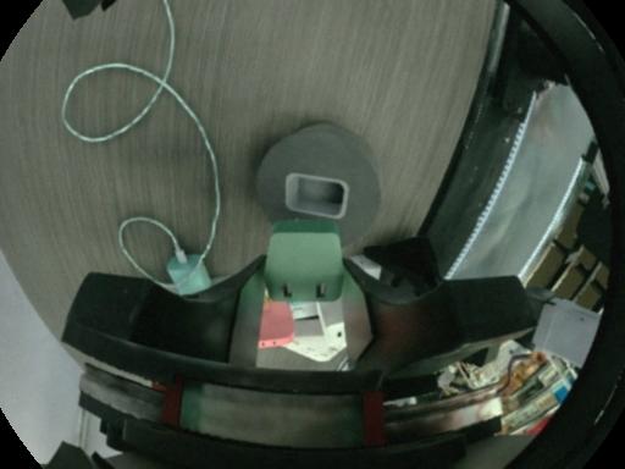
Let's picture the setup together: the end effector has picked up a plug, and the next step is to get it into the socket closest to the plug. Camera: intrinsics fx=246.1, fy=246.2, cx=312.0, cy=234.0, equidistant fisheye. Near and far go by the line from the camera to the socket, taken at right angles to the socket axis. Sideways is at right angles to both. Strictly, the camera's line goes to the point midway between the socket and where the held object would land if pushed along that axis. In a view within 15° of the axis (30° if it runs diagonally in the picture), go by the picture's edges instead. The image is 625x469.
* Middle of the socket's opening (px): (315, 196)
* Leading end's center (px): (306, 220)
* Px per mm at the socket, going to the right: 1.3
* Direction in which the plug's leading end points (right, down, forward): [0.00, -0.64, 0.77]
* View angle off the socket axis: 27°
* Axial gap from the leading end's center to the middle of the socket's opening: 23.4 mm
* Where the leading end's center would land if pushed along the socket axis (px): (314, 206)
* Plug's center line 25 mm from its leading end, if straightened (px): (295, 239)
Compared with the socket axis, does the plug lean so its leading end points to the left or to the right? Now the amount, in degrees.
17° left
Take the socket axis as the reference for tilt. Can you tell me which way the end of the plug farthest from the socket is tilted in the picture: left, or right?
Right
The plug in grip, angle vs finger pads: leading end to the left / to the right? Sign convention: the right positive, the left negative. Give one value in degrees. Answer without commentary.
0
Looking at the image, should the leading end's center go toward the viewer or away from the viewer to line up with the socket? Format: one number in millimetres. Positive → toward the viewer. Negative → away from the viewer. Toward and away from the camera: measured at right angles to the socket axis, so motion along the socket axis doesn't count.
+8.6
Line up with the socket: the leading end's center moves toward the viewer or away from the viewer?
Toward
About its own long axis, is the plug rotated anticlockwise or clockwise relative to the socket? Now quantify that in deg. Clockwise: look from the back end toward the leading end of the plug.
3° anticlockwise
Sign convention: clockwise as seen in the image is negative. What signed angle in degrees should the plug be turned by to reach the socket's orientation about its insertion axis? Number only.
-3
